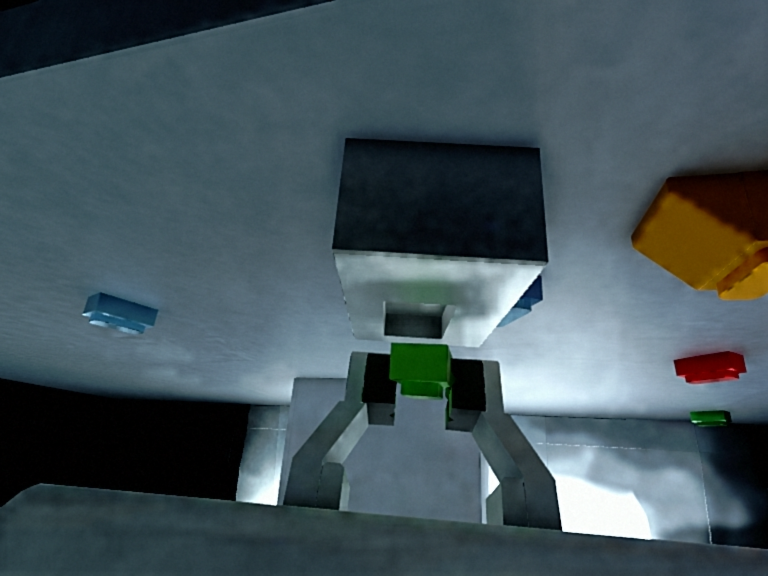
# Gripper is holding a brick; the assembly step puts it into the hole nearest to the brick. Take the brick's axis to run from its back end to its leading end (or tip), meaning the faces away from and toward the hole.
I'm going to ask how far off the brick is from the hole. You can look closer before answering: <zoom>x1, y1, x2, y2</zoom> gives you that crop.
<zoom>340, 270, 510, 440</zoom>
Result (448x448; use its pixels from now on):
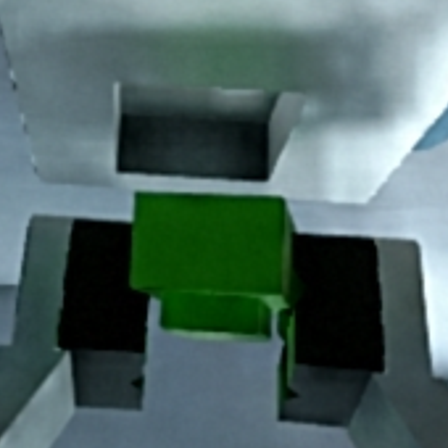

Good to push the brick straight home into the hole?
Not yet. Tilt the brick's back end 6 degrees toward the viewer, pivoting on its leading end. Turn it 11 degrees clockwise, as seen from its back end. Shift the brick 3.1 mm to the left. Then slide it straight in.

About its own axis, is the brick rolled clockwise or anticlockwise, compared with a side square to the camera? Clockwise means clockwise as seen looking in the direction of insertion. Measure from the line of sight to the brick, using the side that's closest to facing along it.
anticlockwise

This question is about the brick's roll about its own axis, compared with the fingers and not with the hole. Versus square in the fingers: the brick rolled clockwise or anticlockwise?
anticlockwise

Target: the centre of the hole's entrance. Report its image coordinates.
(200, 138)

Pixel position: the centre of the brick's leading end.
(223, 214)

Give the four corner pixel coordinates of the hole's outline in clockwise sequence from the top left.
(114, 81), (309, 93), (268, 183), (115, 173)

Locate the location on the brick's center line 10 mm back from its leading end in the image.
(220, 300)

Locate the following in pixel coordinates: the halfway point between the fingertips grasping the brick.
(219, 239)

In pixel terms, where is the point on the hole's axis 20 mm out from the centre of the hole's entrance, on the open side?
(193, 306)

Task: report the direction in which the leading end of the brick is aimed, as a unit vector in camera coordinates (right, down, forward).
[0.06, -0.96, 0.27]

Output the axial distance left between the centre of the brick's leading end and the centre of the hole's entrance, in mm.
8.8

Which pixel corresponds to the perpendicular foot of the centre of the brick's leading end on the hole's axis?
(197, 209)

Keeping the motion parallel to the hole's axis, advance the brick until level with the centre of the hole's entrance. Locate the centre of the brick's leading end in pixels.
(226, 143)

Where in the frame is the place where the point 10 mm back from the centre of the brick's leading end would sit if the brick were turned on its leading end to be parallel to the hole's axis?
(220, 299)
